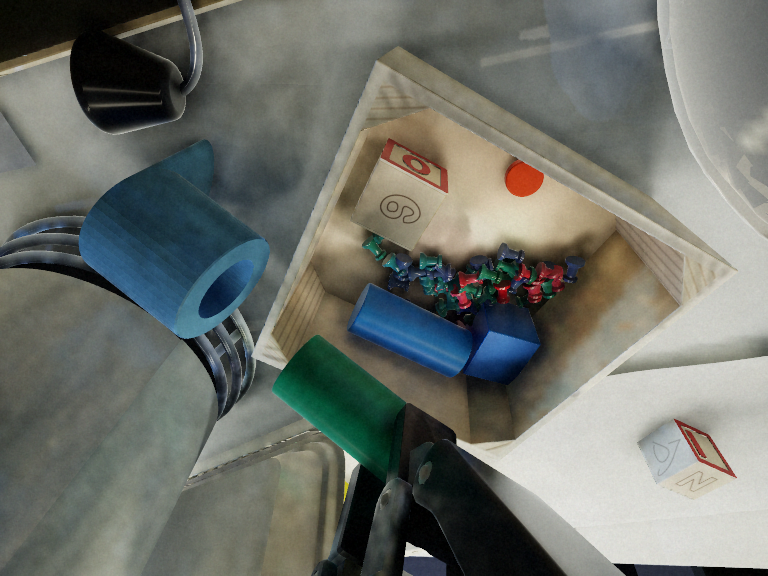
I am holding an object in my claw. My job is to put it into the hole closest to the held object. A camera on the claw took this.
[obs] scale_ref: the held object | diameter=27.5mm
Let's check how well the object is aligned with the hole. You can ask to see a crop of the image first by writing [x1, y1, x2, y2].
[100, 180, 410, 490]
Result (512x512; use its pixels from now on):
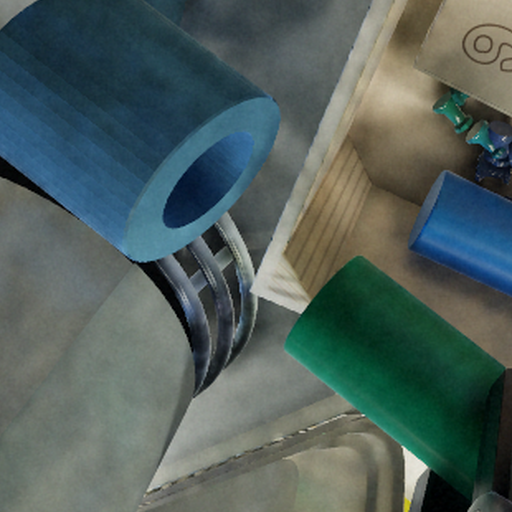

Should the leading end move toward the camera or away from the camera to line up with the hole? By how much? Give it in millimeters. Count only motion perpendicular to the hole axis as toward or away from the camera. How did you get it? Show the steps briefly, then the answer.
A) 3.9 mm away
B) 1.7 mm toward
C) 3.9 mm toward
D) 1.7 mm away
Leading end at [322, 300], hole at [210, 180]
Gap along the axis ≈ 40.9 mm
Pushed straight in, it lands at [188, 195]
Its miss has a component of 6.1 px toward the camera
Scale that way ≈ 1.57 px/mm
Offset = 6.1 / 1.57 = 3.9 mm
Answer: A

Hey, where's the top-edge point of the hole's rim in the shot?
[251, 135]

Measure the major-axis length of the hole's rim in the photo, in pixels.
125 px

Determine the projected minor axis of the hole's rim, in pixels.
45 px

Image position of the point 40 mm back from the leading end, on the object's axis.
[459, 408]

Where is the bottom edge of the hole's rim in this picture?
[167, 227]

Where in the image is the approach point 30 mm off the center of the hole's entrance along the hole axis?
[305, 254]

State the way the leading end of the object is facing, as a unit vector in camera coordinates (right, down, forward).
[-0.80, -0.60, 0.09]

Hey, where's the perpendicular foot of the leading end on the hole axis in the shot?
[341, 281]

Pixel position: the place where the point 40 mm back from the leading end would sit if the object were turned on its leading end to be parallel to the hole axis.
[459, 407]
